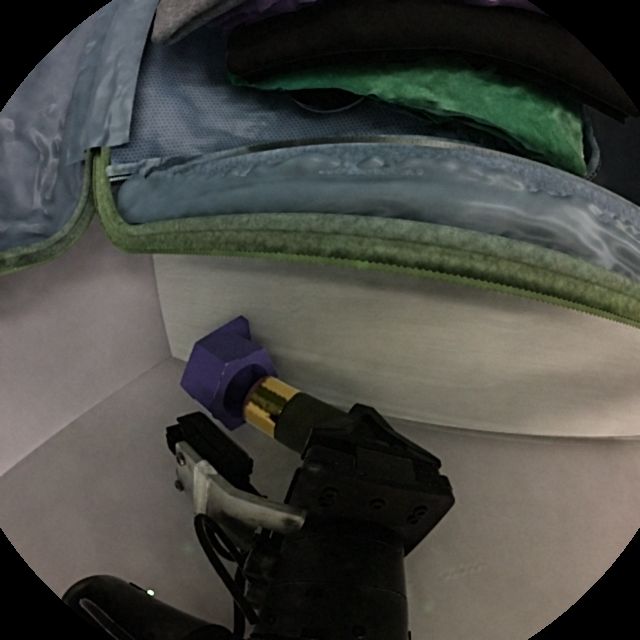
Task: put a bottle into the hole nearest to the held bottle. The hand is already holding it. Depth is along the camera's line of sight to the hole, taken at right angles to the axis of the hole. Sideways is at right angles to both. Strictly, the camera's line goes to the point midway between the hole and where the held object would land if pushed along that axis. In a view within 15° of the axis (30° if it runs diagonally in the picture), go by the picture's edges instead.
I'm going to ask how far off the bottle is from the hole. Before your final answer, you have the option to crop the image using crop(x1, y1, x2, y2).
crop(210, 330, 350, 470)
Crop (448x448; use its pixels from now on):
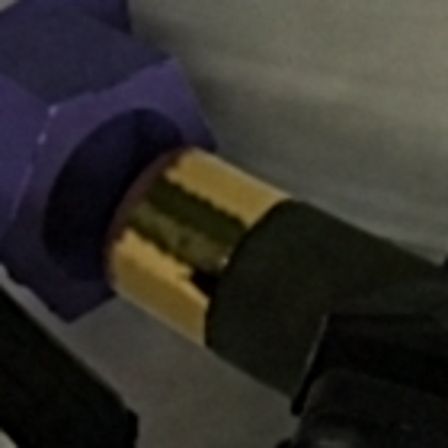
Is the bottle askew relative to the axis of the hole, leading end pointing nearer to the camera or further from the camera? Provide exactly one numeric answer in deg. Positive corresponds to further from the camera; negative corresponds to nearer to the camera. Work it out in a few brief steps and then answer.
If it were straight, the bottle would be seen about 56° from end-on
It's seen about 62° from end-on
Its back end leans 62 - 56 = 6° further from the camera, so its leading end points nearer to the camera
Answer: -6
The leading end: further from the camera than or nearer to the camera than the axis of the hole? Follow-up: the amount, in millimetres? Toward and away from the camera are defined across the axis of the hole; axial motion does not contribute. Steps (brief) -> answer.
Leading end at [157, 219], hole at [118, 197]
Gap along the axis ≈ 4.1 mm
Pushed straight in, it lands at [146, 213]
Its miss has a component of 31.6 px further from the camera
Scale that way ≈ 2.27 px/mm
Offset = 31.6 / 2.27 = 13.9 mm
Answer: Further, 13.9 mm
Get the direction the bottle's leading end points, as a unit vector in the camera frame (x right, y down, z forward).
[-0.86, -0.32, 0.39]
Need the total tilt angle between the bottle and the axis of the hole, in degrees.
7°
